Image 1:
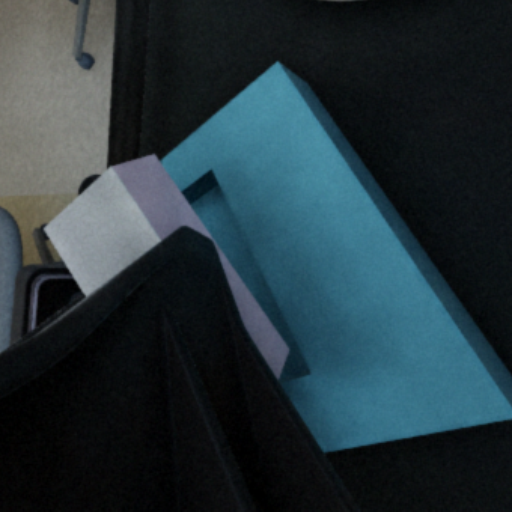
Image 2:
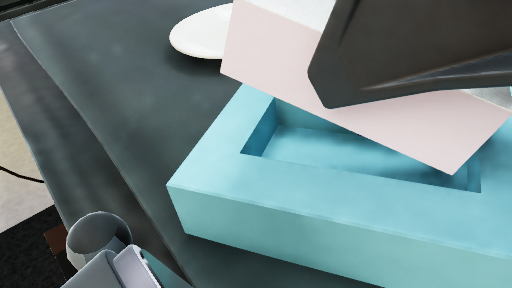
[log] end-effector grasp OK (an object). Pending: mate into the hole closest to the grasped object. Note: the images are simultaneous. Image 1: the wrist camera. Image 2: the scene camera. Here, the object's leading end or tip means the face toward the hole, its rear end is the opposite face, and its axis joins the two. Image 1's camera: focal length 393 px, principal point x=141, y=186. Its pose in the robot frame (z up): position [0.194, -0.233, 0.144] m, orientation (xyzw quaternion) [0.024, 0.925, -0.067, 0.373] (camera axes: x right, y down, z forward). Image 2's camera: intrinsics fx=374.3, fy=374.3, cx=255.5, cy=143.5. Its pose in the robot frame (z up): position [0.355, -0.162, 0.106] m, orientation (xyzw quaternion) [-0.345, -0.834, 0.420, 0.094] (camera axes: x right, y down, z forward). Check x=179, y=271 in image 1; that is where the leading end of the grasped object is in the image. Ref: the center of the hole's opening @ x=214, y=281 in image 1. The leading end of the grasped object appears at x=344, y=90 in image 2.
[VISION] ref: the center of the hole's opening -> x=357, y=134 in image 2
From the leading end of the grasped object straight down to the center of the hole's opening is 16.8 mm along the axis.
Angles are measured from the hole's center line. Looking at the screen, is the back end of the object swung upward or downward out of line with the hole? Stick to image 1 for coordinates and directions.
downward

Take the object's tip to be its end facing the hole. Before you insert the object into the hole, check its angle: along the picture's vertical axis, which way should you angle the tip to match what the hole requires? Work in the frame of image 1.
Down

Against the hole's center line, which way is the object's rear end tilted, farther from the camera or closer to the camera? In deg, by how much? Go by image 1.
8 deg closer

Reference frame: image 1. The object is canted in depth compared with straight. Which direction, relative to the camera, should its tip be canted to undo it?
Toward the camera

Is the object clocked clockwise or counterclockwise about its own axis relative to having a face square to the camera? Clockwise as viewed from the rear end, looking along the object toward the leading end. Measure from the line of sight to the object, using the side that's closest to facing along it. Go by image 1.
Clockwise

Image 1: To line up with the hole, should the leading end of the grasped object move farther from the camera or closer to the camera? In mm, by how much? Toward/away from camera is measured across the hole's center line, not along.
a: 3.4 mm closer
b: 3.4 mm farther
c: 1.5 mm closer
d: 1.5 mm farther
c

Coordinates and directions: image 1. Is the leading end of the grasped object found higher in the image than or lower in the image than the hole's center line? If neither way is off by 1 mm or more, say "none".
Higher
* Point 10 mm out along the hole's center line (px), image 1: x=197, y=283
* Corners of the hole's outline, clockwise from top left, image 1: x=146, y=217, x=211, y=168, x=311, y=373, x=216, y=403
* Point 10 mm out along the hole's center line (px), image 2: x=358, y=109
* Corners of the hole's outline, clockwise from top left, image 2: x=274, y=95, x=476, y=115, x=481, y=193, x=239, y=153
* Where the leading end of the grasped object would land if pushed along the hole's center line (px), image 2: x=343, y=132
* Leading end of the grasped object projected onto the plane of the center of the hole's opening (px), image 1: x=208, y=269
